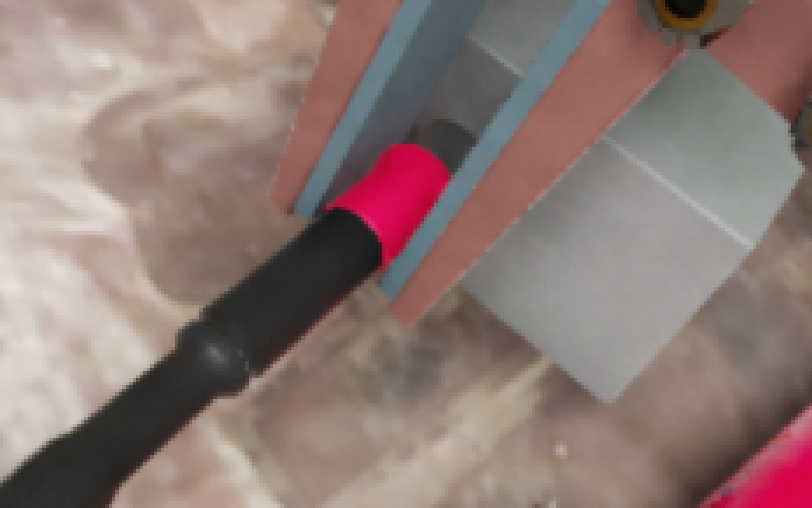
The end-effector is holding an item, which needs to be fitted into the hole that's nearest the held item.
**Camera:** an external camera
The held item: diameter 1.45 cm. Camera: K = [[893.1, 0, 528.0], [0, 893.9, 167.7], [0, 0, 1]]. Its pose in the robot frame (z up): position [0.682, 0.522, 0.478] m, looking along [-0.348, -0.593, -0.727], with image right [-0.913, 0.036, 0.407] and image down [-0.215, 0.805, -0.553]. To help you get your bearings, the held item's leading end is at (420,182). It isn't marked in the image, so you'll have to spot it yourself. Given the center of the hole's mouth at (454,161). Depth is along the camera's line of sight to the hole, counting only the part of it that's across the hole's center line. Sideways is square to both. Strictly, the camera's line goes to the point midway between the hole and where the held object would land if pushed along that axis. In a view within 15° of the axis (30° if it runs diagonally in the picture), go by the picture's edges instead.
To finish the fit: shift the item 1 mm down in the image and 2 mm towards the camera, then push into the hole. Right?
Not yet. That move goes the wrong way. Shift the item 1 mm down in the image and 2 mm away from the camera. Then push it straight in.
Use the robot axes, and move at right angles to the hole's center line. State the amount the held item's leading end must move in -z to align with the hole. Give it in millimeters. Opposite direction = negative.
2
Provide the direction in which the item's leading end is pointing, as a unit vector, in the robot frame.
[-0.61, -0.80, -0.01]
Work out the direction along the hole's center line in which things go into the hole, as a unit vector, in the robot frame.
[-0.61, -0.79, 0.00]
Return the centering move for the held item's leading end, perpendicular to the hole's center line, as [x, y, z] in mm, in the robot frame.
[-0.5, 0.4, -2.1]
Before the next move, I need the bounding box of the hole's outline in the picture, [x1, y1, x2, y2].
[416, 119, 494, 202]
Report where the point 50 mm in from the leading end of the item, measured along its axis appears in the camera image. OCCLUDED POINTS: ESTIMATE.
(157,406)
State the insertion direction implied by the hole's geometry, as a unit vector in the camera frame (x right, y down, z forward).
[0.53, -0.50, 0.68]
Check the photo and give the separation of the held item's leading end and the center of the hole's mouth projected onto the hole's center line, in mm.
9 mm
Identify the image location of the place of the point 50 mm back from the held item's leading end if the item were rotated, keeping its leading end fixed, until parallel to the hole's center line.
(153,406)
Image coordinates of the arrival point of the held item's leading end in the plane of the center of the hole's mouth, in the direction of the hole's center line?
(456,152)
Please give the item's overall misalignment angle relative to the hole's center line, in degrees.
1.0°
